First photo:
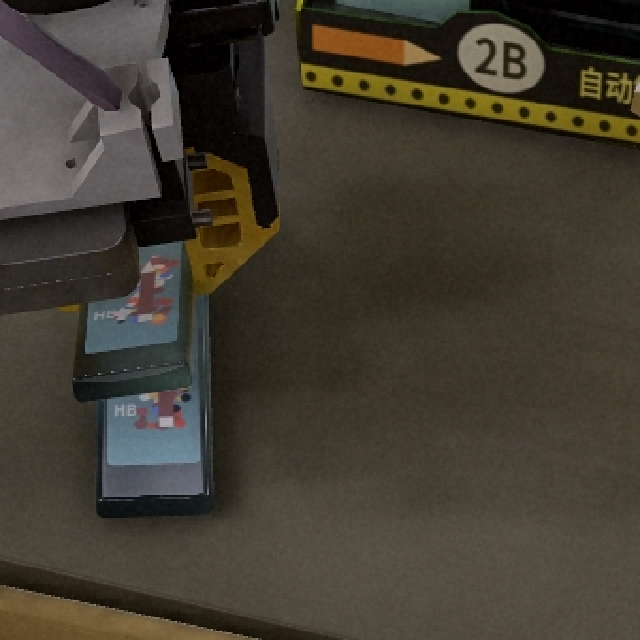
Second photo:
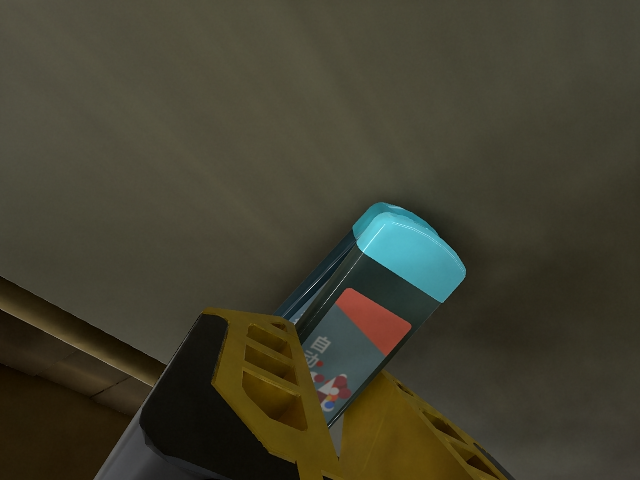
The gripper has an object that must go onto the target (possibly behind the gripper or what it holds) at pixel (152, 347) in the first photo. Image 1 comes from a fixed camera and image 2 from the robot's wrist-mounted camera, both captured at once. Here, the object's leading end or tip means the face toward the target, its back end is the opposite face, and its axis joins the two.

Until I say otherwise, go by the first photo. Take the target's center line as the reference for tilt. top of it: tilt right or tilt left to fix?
right
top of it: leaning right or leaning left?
left
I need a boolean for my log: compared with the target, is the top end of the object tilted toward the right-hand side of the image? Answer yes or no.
no
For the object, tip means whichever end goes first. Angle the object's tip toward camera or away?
away
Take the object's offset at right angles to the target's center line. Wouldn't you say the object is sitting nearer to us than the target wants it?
No
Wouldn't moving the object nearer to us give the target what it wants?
Yes
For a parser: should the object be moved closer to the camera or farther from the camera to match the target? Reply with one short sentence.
It should be moved closer to the camera.
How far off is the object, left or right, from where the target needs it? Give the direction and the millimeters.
2.4 mm left
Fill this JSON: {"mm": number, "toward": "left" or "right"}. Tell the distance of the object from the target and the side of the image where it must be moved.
{"mm": 2.4, "toward": "right"}
